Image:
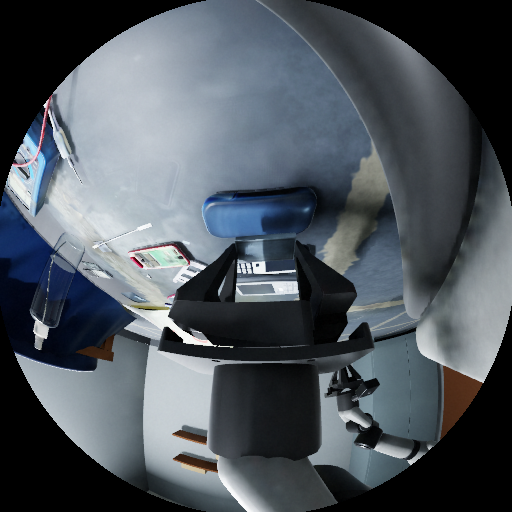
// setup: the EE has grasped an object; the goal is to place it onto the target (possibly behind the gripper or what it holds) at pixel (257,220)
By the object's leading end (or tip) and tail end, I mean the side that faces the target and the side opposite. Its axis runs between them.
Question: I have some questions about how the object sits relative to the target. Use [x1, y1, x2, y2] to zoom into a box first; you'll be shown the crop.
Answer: [160, 160, 360, 360]
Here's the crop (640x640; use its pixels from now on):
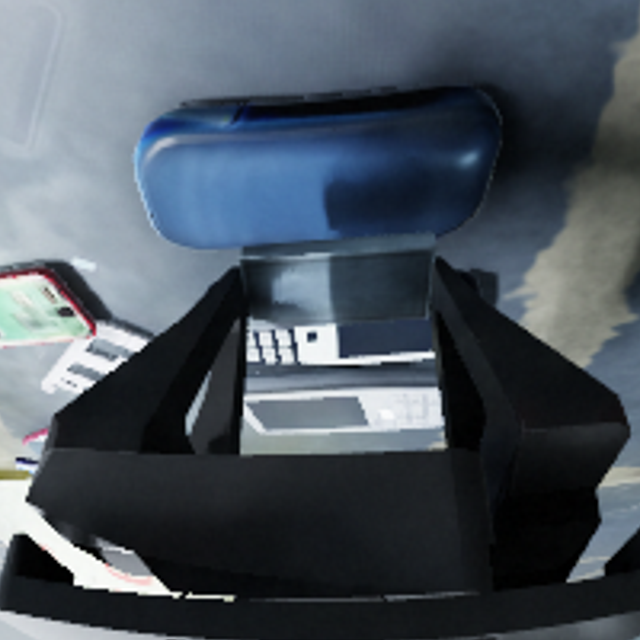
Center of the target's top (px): [312, 194]
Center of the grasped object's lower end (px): [336, 277]
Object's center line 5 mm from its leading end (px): [336, 290]
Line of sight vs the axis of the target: 44.6°
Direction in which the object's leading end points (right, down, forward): [0.03, -0.76, 0.64]
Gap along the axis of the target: 31.8 mm
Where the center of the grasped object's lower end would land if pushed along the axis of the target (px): [335, 195]
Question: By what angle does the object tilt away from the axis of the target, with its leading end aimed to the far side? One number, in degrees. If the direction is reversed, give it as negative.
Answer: 6.0
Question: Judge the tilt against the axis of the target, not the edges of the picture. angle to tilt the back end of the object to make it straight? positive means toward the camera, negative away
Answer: -6.0°
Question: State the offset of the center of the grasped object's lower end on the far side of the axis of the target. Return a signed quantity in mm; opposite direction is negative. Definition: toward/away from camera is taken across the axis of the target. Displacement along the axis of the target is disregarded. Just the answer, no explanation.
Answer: 0.4
